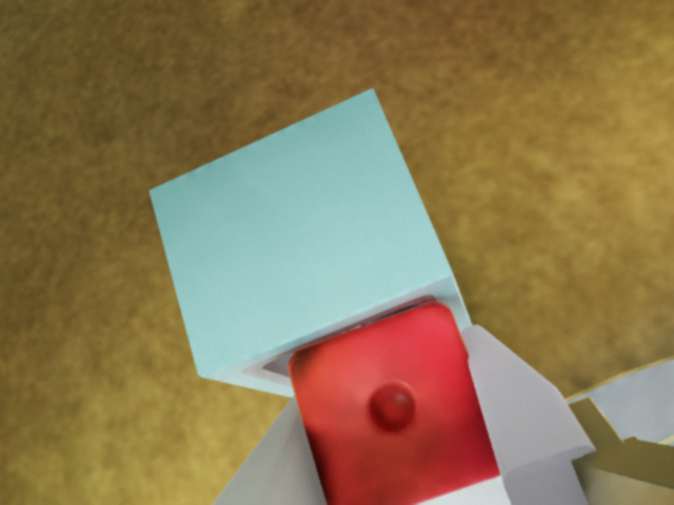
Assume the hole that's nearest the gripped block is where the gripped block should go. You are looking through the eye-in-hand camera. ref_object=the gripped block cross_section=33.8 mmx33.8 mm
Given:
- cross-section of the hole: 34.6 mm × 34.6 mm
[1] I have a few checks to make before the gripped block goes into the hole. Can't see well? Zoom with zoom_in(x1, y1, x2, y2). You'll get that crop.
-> zoom_in(230, 105, 630, 505)
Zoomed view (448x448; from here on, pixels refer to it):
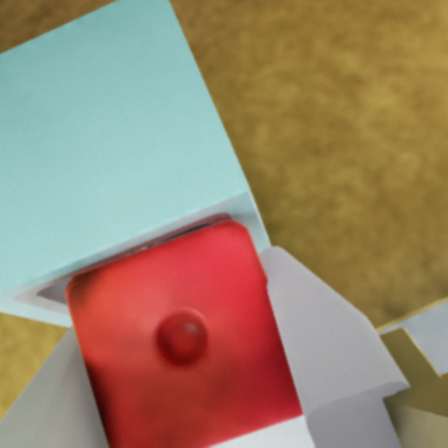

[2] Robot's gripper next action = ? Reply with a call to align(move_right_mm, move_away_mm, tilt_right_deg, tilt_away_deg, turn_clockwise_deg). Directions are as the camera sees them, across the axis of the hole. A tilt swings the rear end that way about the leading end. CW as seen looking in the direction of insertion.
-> align(-4.2, 4.6, 1, 0, -5)

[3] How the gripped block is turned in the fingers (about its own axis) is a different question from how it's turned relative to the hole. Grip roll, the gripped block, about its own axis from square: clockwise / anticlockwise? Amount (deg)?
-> clockwise, 5 degrees

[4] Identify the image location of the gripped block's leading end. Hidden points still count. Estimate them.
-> [160, 261]

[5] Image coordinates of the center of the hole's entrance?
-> [141, 271]

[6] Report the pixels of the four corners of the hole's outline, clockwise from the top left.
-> [31, 293], [210, 220], [232, 253], [87, 311]

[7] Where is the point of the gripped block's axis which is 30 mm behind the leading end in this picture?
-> [214, 419]

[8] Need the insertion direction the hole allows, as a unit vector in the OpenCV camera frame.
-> [-0.32, -0.88, 0.35]

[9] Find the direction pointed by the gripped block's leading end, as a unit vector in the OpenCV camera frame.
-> [-0.30, -0.89, 0.35]

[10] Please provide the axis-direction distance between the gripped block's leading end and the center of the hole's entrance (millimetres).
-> 0.5 mm

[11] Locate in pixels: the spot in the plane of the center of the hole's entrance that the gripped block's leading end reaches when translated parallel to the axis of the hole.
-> [159, 259]

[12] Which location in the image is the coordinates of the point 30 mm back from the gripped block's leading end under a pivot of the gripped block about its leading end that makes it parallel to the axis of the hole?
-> [218, 418]

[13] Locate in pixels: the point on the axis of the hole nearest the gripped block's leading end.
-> [142, 274]
